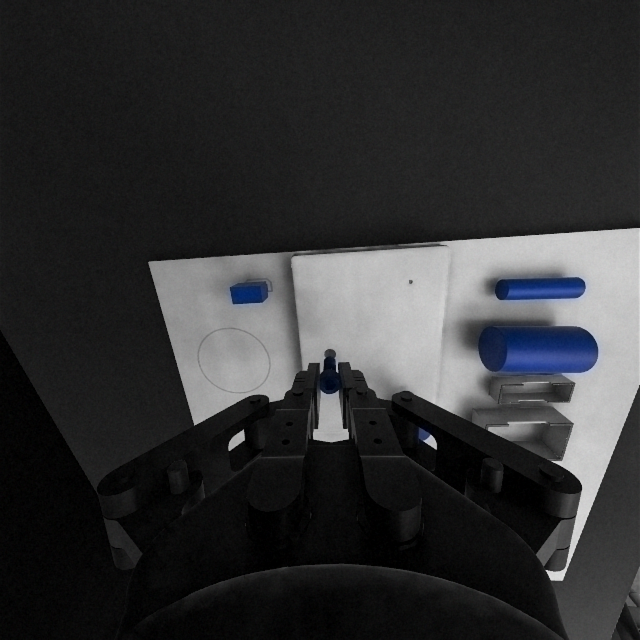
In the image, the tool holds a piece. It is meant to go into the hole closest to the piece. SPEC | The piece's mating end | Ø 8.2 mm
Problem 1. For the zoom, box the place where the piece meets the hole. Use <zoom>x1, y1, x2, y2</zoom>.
<zoom>290, 300, 390, 400</zoom>
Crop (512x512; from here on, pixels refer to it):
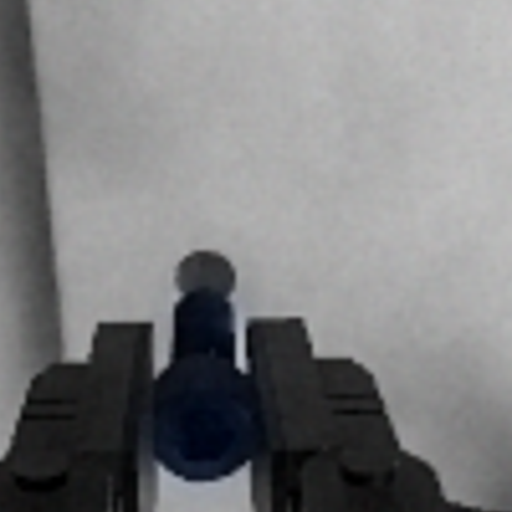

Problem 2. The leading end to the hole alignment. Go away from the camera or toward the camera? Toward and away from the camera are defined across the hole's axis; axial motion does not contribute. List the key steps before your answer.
Leading end at [203, 314], hole at [204, 278]
Gap along the axis ≈ 19.2 mm
Pushed straight in, it lands at [205, 252]
Its miss has a component of 26.2 px toward the camera
Scale that way ≈ 6.03 px/mm
Offset = 26.2 / 6.03 = 4.3 mm
Final answer: away

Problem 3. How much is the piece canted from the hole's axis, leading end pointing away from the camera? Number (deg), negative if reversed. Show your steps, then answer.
If it were straight, the piece would be seen about 28° from end-on
It's seen about 30° from end-on
Its back end leans 30 - 28 = 2° away from the camera, so its leading end points toward the camera
Final answer: -2
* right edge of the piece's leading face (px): [234, 315]
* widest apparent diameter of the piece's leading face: 62 px
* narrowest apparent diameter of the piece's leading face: 53 px
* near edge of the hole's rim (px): [205, 251]
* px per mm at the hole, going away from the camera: 6.0
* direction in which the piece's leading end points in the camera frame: [0.05, -0.36, 0.93]
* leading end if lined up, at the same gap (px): [203, 342]
